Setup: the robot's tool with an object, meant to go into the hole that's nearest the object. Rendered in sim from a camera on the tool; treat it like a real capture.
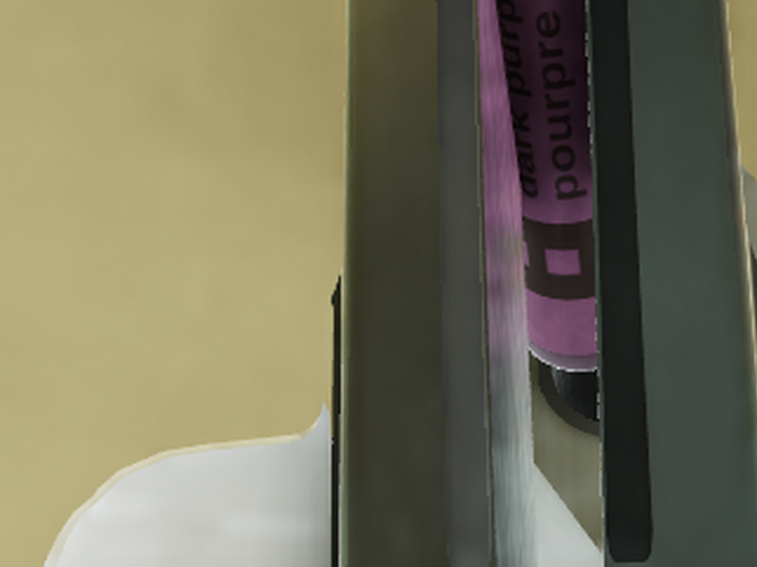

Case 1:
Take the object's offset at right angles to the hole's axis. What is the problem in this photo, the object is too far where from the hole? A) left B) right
A
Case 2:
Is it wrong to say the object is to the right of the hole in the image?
Yes
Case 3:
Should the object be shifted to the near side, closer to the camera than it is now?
No
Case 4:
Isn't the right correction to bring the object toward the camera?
No
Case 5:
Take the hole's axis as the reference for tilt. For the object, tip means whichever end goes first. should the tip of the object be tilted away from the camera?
yes
